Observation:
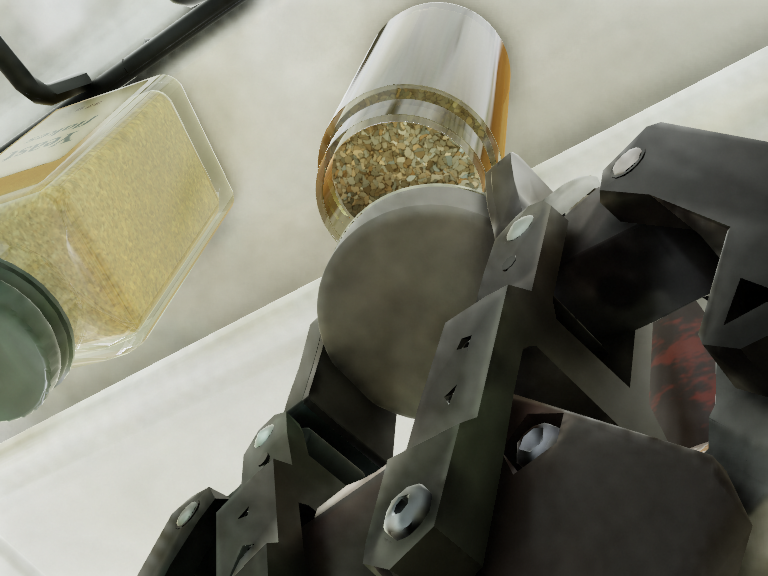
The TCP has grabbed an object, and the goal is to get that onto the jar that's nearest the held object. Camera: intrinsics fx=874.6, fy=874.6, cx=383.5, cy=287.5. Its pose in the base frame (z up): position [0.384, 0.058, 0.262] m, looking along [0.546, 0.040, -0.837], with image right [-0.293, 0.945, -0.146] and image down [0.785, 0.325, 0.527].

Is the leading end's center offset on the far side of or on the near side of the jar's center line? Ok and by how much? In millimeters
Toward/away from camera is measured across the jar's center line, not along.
far side, 5.3 mm

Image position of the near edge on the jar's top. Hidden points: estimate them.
(419, 116)

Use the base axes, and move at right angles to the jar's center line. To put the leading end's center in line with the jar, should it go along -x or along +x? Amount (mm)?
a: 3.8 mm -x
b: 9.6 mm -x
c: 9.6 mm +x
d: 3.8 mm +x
a

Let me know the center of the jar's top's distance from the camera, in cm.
19.4 cm

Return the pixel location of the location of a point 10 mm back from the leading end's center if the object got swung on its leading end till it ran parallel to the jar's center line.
(435, 320)

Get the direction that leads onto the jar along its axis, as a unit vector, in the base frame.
[0.00, 0.00, -1.00]

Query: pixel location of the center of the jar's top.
(401, 198)

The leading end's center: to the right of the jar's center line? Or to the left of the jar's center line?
right

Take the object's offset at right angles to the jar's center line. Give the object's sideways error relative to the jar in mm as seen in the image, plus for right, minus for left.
+12.1 mm

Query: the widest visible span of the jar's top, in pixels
178 px

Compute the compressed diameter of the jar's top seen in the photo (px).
157 px

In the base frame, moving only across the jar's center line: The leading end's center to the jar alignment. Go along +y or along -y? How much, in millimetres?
-y, 12.7 mm

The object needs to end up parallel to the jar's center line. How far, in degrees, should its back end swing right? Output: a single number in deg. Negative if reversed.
2

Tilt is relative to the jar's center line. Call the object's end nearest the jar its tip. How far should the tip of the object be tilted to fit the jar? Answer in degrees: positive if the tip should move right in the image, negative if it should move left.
-2°

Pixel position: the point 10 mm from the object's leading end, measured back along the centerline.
(434, 313)

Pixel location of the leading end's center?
(439, 292)

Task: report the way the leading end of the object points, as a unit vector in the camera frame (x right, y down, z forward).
[0.15, -0.39, 0.91]

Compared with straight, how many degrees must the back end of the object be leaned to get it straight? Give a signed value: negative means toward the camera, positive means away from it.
+9°

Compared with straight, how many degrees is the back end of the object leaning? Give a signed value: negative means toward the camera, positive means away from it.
-9°

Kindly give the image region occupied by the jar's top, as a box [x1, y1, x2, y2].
[315, 114, 491, 275]

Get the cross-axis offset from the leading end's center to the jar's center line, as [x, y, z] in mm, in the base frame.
[-3.8, -12.7, 0.0]

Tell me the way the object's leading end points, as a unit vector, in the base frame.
[0.14, 0.05, -0.99]

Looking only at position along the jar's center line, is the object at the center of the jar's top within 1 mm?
no

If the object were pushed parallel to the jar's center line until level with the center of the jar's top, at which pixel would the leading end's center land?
(450, 231)
